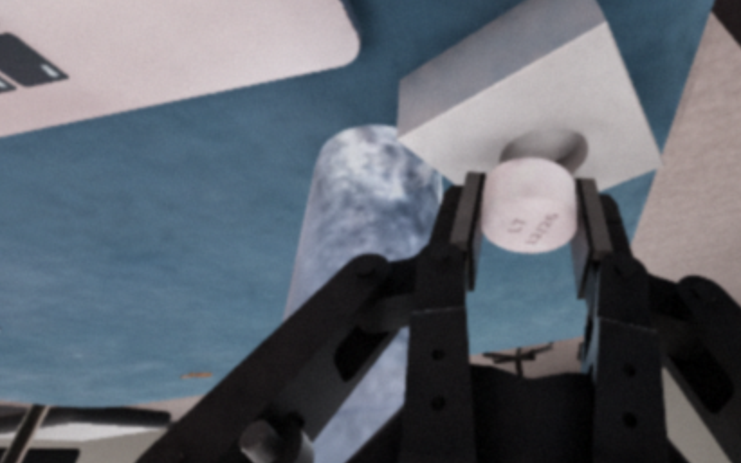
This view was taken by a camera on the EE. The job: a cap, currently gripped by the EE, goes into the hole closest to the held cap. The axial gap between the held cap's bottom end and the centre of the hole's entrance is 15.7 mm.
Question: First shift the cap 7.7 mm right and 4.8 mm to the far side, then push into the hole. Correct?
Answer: Not yet. Tilt the cap's rear end 9° right and 7° to the far side, pivoting on its leading end. Then make that move, and push it straight in.
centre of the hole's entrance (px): (543, 158)
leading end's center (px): (529, 188)
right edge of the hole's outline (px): (588, 148)
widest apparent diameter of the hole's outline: 91 px
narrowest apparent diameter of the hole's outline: 56 px
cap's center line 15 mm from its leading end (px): (528, 223)
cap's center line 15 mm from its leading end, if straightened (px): (536, 225)
